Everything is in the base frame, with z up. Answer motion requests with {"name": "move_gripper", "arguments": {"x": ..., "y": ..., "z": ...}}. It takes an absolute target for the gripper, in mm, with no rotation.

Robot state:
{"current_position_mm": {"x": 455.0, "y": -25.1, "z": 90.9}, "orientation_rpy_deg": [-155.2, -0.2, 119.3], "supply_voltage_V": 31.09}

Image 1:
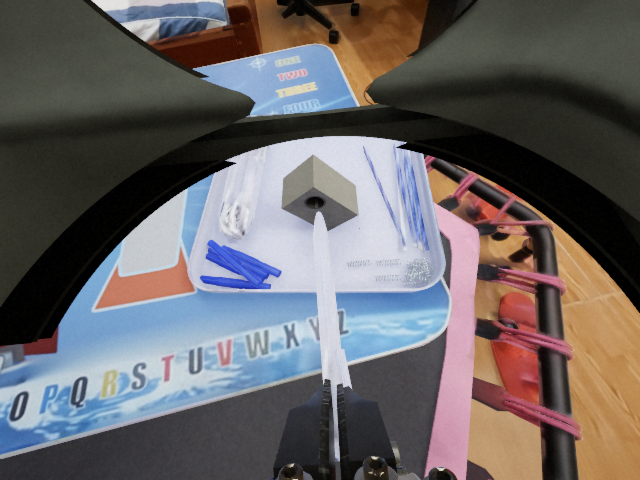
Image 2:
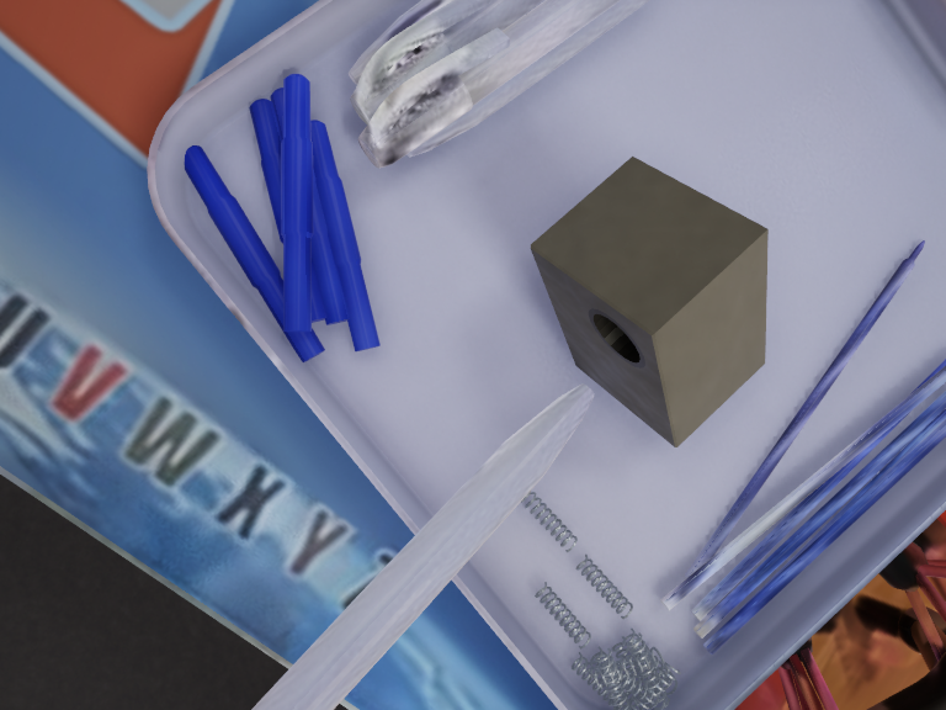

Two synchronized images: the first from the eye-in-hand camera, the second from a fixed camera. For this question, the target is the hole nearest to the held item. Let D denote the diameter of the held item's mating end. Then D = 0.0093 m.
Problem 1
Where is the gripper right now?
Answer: {"x": 455.0, "y": -25.1, "z": 90.9}
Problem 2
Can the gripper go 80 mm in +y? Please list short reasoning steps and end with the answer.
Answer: Now at {"x": 455.0, "y": -25.1, "z": 90.9}
Move by {"x": 0.0, "y": 80.0, "z": 0.0}
x: 455.0 + 0.0 = 455.0
y: -25.1 + 80.0 = 54.9
z: 90.9 + 0.0 = 90.9
Answer: {"name": "move_gripper", "arguments": {"x": 455.0, "y": 54.9, "z": 90.9}}
